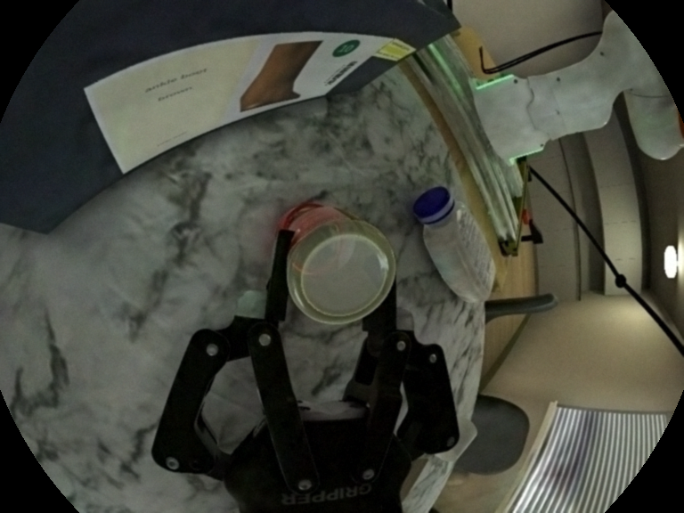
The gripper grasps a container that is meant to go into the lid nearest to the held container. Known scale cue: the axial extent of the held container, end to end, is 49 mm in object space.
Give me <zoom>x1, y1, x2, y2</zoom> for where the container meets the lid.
<zoom>250, 170, 430, 350</zoom>
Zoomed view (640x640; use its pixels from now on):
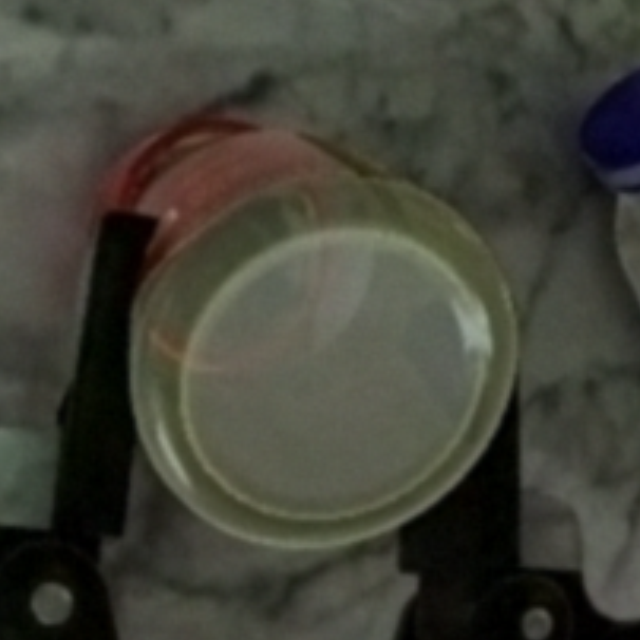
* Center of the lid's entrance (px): (232,241)
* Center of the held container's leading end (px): (251,259)
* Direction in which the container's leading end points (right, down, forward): [-0.27, -0.33, 0.90]
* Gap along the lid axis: 14.0 mm
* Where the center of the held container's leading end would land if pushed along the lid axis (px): (208,267)
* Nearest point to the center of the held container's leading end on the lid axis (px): (276,230)

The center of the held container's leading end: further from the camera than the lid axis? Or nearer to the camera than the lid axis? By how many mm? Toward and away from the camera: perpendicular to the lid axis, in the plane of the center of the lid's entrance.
Nearer, 5.8 mm

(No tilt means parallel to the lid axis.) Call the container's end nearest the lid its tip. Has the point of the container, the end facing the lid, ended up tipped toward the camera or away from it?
Away from it

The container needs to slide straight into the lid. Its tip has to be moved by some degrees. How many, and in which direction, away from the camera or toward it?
24 degrees, toward the camera.

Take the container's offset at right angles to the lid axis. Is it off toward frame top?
No

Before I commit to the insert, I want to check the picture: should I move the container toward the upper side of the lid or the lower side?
Move it toward the upper side in the picture.

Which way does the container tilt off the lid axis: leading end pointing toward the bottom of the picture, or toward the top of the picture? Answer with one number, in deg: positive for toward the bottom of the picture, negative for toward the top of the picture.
-18

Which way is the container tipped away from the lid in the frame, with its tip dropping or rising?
rising
